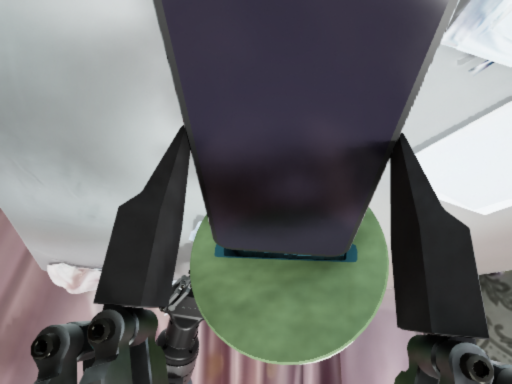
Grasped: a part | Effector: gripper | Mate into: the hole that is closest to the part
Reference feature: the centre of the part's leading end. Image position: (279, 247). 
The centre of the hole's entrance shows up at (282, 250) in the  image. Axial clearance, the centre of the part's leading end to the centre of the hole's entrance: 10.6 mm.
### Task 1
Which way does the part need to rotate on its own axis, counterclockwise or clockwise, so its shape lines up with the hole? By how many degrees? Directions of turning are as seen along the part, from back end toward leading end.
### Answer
clockwise, 2°
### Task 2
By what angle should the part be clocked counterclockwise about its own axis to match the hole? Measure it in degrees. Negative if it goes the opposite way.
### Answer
-2
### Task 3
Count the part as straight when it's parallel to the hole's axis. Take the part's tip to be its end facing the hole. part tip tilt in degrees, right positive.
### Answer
-14
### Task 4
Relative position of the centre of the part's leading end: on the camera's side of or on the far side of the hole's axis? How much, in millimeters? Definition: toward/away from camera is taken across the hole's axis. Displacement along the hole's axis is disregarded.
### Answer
camera's side, 2 mm
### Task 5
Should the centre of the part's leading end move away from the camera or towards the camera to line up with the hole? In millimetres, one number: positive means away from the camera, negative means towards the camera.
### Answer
2
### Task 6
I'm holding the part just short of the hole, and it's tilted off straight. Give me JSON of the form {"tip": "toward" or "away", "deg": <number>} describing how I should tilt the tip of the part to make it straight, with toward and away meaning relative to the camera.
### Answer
{"tip": "away", "deg": 6}
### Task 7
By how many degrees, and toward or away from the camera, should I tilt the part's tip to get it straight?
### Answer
6 degrees, away from the camera.
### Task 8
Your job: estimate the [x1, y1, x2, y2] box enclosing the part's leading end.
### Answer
[222, 237, 338, 258]
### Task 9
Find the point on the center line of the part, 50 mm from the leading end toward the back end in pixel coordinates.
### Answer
(284, 185)
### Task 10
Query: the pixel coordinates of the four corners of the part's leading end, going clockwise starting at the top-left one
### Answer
(224, 237), (337, 245), (338, 258), (222, 249)
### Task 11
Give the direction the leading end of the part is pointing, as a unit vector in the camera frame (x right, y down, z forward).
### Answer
[0.02, 0.65, 0.76]
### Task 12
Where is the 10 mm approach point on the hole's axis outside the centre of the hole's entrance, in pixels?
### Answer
(279, 244)
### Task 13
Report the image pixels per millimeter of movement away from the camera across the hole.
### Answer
1.7
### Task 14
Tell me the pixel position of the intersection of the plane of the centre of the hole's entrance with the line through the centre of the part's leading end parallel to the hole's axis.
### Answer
(282, 253)
